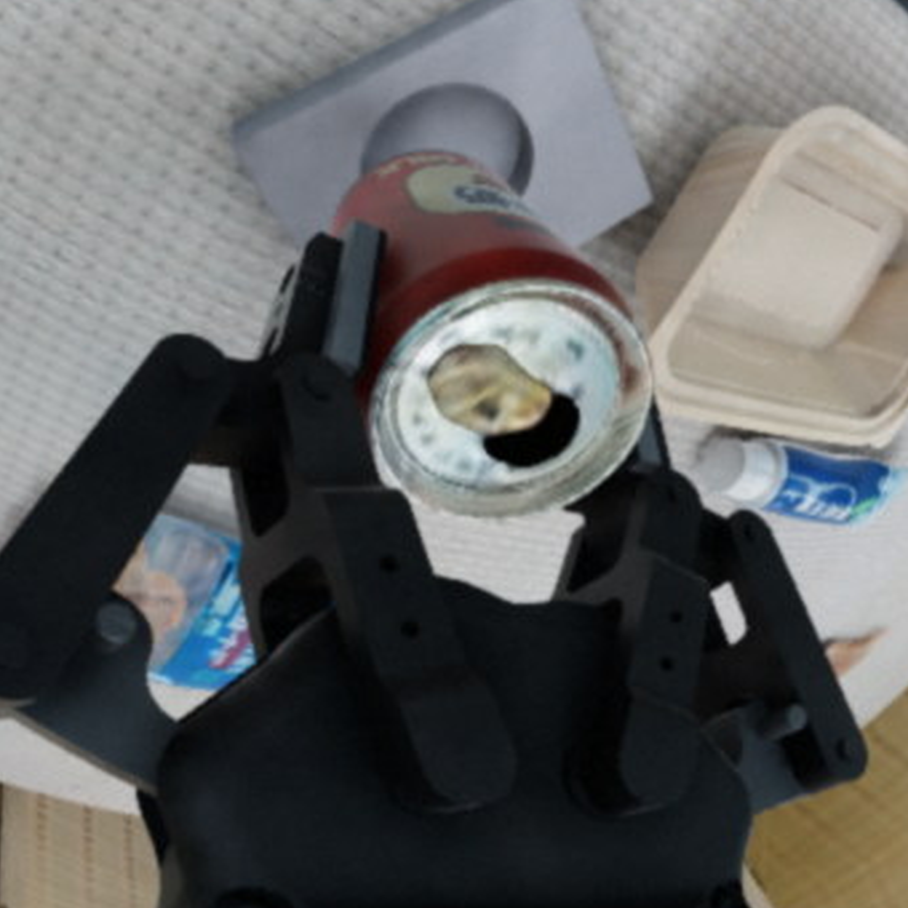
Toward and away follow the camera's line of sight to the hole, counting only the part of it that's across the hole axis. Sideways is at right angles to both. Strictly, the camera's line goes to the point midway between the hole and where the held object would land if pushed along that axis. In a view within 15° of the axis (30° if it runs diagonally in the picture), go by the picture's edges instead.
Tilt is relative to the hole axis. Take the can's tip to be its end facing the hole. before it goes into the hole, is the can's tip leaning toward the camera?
no
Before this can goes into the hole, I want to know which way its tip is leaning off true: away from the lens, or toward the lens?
Away from the lens
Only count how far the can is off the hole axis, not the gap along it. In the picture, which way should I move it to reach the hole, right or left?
right
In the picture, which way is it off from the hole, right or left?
left
